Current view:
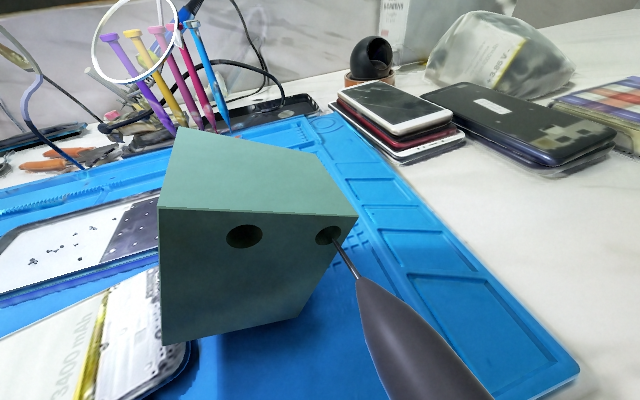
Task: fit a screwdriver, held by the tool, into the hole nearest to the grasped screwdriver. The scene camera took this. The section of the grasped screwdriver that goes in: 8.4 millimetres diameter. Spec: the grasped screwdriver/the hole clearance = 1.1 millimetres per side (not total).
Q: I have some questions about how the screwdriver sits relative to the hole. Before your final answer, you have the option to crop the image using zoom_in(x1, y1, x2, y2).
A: zoom_in(290, 210, 410, 330)
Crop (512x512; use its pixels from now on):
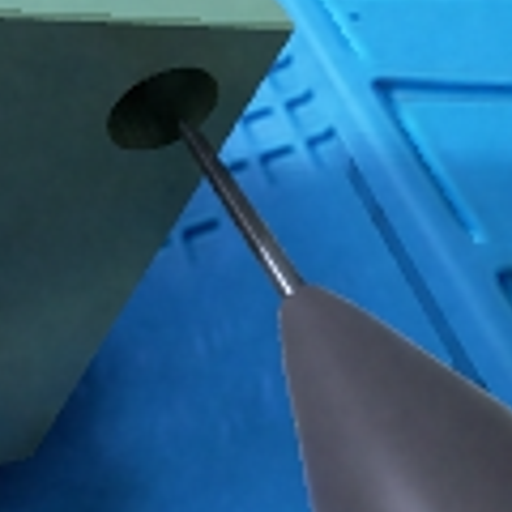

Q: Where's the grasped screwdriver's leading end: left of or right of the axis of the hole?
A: Right

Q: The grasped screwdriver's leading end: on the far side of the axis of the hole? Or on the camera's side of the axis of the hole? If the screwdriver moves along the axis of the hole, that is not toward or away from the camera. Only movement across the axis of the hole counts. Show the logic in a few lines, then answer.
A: Leading end at [181, 119], hole at [163, 110]
Gap along the axis ≈ 0.7 mm
Pushed straight in, it lands at [177, 113]
Its miss has a component of 9.1 px away from the camera
Scale that way ≈ 6.54 px/mm
Offset = 9.1 / 6.54 = 1.4 mm
=> Far side

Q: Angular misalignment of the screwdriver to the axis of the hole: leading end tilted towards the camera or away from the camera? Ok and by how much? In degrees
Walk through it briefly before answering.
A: If it were straight, the screwdriver would be seen about 56° from end-on
It's seen about 38° from end-on
Its rear end leans 56 - 38 = 18° towards the camera, so its leading end points away from the camera
=> Away, 18°

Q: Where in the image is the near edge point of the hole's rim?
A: [146, 77]

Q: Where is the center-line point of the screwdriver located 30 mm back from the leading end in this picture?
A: [354, 381]

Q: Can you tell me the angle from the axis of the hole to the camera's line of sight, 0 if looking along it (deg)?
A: 55°

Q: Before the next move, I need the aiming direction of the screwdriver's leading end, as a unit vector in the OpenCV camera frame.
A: [-0.29, -0.36, 0.89]
